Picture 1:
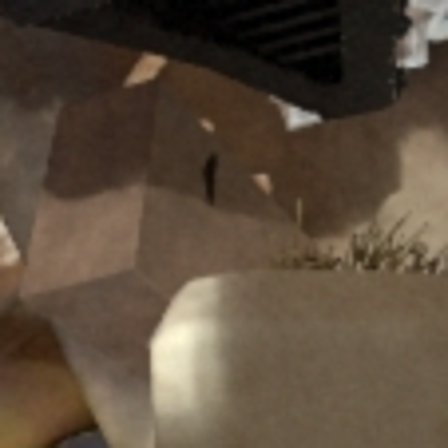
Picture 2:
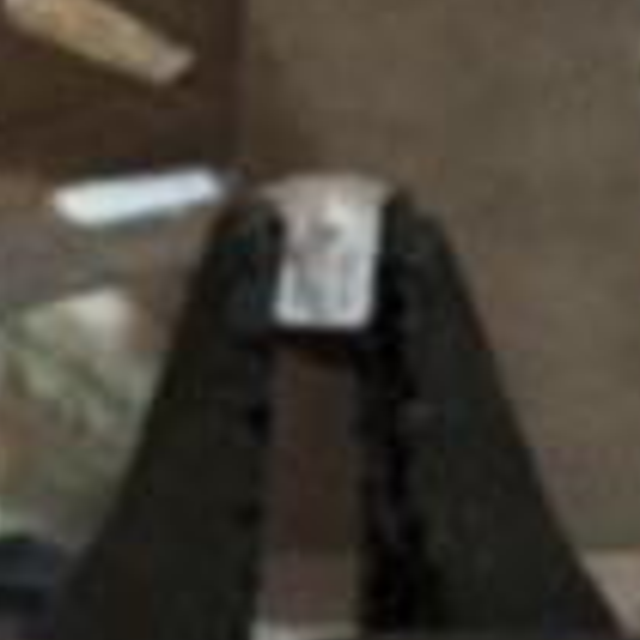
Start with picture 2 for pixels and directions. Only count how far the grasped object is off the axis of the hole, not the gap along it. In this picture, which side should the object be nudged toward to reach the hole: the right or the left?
It should be nudged toward the right.
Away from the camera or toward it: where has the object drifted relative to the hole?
Toward it
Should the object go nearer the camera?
No
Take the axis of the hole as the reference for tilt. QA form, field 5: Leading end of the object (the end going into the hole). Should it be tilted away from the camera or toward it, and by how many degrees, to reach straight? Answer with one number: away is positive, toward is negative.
-5°
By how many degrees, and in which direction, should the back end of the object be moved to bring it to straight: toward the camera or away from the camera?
5°, away from the camera
